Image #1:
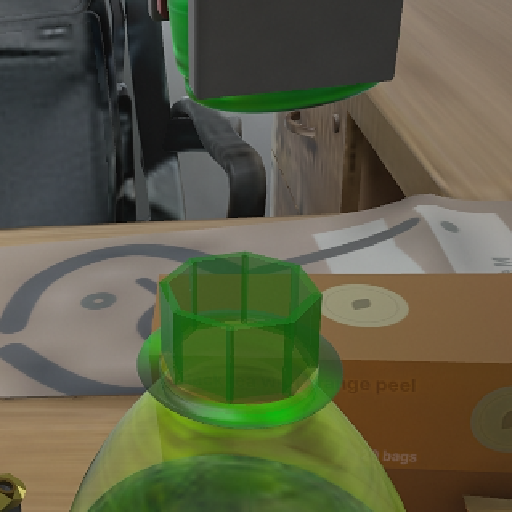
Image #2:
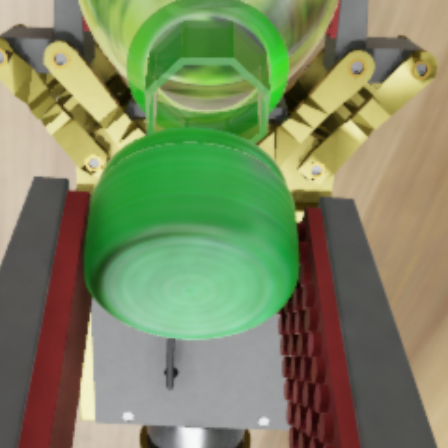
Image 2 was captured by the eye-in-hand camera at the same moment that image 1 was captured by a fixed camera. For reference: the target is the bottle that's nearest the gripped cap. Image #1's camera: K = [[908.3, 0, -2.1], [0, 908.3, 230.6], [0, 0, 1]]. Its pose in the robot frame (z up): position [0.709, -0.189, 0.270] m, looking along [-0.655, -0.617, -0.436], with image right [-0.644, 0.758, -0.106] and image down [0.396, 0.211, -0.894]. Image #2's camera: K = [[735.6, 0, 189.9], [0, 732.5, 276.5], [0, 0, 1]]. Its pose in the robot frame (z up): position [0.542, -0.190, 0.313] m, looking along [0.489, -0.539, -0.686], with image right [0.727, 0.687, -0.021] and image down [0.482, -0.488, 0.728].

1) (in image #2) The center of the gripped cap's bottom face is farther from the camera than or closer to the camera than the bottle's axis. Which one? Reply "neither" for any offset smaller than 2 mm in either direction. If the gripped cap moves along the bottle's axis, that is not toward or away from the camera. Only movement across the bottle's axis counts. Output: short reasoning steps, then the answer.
Image #2: leading end at (192,197), bottle at (207,113)
Image #1: leading end at (286,76), bottle at (238,288)
Let g be the gap along the axis, d the offset away from image #2's camera, and s the offset to the right in image #2
s ≈ -2.1 mm
In image #2 it looks 12.2 mm out along the axis: 0.56 g + 0.83 d + 0.01 s = 12.2
In image #1 it looks 30.2 mm out along the axis: 0.86 g - 0.14 d - 0.48 s = 30.2
Solving: g = 32.7 mm, d = -7.4 mm
=> Closer

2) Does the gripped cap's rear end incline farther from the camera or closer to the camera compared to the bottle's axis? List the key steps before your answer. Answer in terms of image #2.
If it were straight, the gripped cap would be seen about 41° from end-on
It's seen about 47° from end-on
Its rear end leans 47 - 41 = 6° farther from the camera, so its leading end points closer to the camera
=> Farther

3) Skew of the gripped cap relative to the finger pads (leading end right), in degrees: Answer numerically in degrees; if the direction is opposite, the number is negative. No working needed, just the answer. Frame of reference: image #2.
0
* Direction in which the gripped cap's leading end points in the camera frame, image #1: [0.22, 0.88, 0.43]
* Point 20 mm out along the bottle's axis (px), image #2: (206,181)
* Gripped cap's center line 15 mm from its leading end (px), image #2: (190,277)
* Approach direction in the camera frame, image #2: [0.02, -0.73, 0.69]
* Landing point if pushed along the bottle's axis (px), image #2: (196,79)
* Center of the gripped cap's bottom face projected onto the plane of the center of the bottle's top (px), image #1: (279,276)
